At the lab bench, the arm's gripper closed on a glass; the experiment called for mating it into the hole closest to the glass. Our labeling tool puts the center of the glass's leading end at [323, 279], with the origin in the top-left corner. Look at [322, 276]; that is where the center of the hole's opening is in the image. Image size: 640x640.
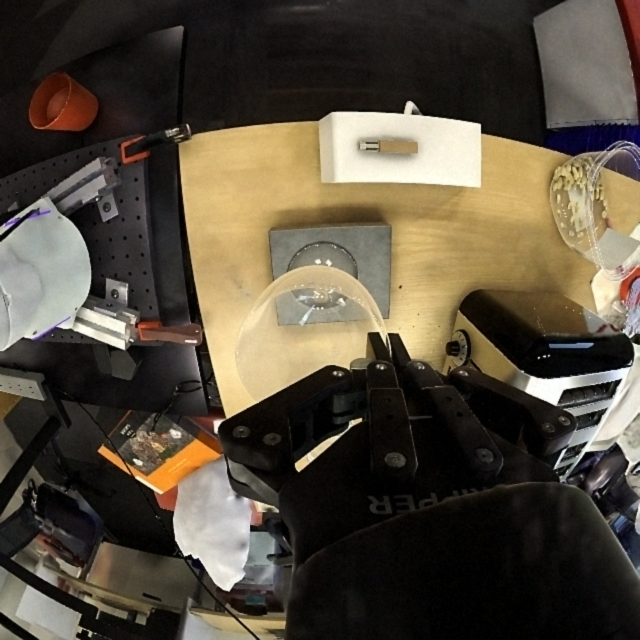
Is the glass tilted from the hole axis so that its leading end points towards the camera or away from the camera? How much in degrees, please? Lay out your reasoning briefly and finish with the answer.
If it were straight, the glass would be seen about 18° from end-on
It's seen about 11° from end-on
Its tail end leans 18 - 11 = 7° towards the camera, so its leading end points away from the camera
Answer: Away, 7 degrees
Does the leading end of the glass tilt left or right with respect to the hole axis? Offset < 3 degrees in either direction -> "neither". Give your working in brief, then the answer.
Leading end at [323, 279]
50 mm back along its center line: [321, 289]
If it were straight, that would be at [326, 294]
The difference has a component of 3.2 px left
At about 1.03 px/mm, that's 3.2 / 1.03 = 3.1 mm
Its tail end leans asin(3.1 / 50) = 4° that way, so its leading end points right
Answer: Right
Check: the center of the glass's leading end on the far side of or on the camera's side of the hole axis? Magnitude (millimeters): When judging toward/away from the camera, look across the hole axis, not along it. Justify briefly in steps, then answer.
Leading end at [323, 279], hole at [322, 276]
Gap along the axis ≈ 13.1 mm
Pushed straight in, it lands at [322, 275]
Its miss has a component of 0.4 px towards the camera
Scale that way ≈ 0.82 px/mm
Offset = 0.4 / 0.82 = 0.5 mm
Answer: Camera's side, 0.5 mm
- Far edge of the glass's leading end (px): [329, 312]
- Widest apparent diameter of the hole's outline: 71 px
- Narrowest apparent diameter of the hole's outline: 67 px
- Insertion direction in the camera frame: [-0.05, -0.42, 0.91]
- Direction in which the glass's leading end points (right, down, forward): [0.04, -0.32, 0.95]
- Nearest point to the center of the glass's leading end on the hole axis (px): [323, 279]
